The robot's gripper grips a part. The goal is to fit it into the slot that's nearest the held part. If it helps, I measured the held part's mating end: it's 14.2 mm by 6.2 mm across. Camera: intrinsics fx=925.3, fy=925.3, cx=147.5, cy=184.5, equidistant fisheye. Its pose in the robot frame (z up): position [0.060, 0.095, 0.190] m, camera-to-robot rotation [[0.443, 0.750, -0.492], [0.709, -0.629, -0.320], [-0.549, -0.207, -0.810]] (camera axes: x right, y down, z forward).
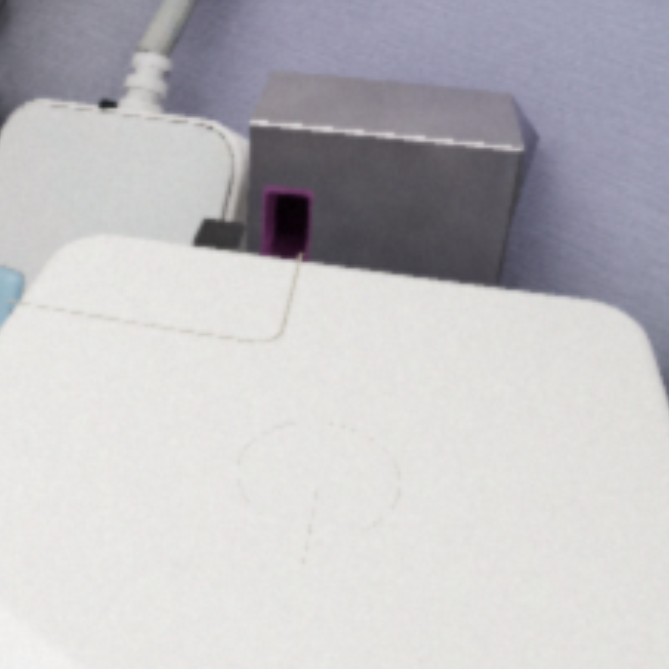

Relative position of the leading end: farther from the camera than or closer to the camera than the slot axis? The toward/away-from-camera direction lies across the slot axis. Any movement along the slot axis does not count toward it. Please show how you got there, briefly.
Leading end at (222, 261), slot at (286, 234)
Gap along the axis ≈ 21.4 mm
Pushed straight in, it lands at (247, 194)
Its miss has a component of 25.5 px closer to the camera
Scale that way ≈ 5.24 px/mm
Offset = 25.5 / 5.24 = 4.9 mm
So: closer

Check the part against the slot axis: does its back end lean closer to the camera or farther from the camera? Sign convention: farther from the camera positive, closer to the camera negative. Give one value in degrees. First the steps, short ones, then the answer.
If it were straight, the part would be seen about 33° from end-on
It's seen about 32° from end-on
Its back end leans 33 - 32 = 1° closer to the camera, so its leading end points farther from the camera
So: -1

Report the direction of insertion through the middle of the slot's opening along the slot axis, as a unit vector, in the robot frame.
[-0.64, 0.19, -0.75]

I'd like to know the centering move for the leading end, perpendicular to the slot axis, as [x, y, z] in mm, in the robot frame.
[7.2, 0.1, -6.1]

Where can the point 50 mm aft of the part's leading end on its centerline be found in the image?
(125, 505)

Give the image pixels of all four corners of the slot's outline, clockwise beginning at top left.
(266, 191), (310, 196), (304, 274), (262, 270)

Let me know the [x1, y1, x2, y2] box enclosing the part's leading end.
[199, 215, 246, 305]

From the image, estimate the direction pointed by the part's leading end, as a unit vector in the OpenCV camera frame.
[0.26, -0.43, 0.87]

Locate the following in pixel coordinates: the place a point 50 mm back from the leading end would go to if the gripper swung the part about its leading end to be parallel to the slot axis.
(123, 511)

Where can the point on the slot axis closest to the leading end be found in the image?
(266, 305)

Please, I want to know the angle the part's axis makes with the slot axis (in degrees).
1°
